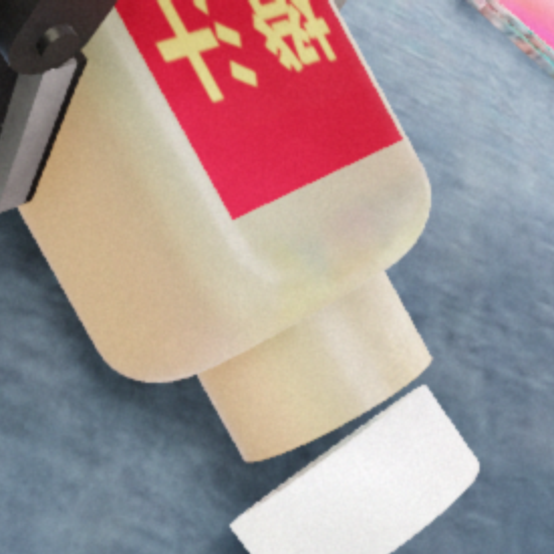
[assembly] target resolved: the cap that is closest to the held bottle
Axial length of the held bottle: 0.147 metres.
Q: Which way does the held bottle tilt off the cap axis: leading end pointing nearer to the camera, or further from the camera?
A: Further
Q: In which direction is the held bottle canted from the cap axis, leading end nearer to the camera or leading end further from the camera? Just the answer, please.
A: Further
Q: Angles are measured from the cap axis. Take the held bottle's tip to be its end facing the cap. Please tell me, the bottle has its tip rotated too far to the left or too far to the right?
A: Too far to the left.
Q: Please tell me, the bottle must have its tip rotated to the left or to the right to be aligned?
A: To the right.
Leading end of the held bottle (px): [336, 407]
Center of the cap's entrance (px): [327, 454]
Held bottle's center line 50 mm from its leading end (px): [188, 140]
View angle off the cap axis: 88.7 degrees
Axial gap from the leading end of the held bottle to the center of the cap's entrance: 5.3 mm
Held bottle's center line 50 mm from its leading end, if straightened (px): [165, 170]
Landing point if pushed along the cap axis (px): [355, 433]
